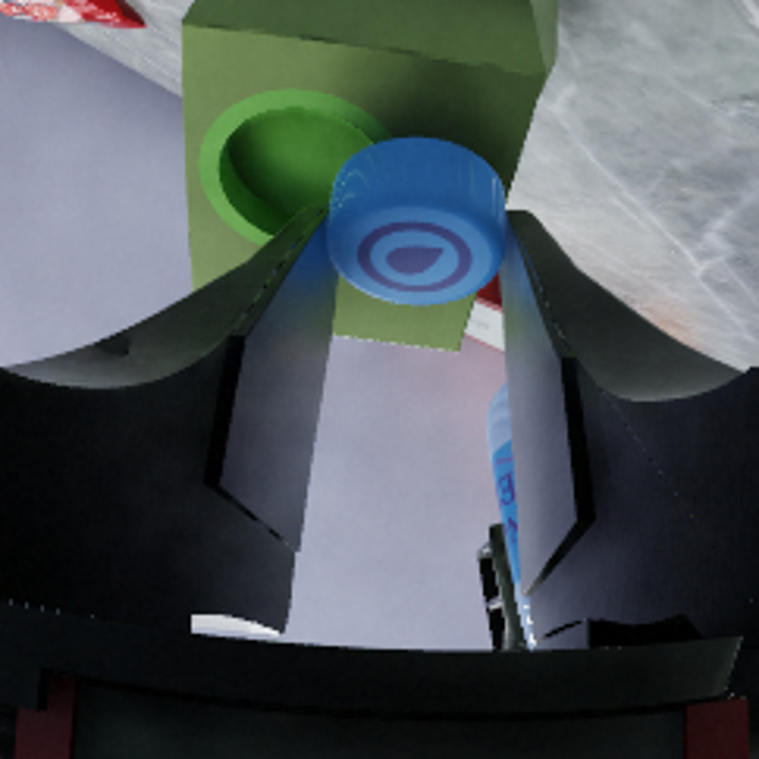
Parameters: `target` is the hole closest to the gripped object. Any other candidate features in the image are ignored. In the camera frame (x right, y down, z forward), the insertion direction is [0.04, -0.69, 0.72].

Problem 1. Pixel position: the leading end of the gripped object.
(418, 200)
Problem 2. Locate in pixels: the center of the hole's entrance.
(302, 180)
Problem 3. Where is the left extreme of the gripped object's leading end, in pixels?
(332, 188)
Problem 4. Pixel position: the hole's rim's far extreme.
(297, 242)
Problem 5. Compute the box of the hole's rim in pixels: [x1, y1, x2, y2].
[218, 108, 387, 243]
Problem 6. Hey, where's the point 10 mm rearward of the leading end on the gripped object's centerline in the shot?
(415, 241)
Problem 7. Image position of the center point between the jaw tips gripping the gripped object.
(418, 199)
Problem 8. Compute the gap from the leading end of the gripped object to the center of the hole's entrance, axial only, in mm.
5
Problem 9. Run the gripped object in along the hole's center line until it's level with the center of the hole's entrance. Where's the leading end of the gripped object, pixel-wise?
(419, 184)
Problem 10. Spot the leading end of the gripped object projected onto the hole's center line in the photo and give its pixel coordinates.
(298, 196)
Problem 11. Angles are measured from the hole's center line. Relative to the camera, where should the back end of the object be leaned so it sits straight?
Toward the camera
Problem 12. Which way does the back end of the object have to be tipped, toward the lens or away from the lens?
Toward the lens
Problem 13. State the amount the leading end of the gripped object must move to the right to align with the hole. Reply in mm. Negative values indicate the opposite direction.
-23
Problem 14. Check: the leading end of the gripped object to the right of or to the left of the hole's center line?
Right
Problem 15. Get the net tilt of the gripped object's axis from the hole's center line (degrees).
8
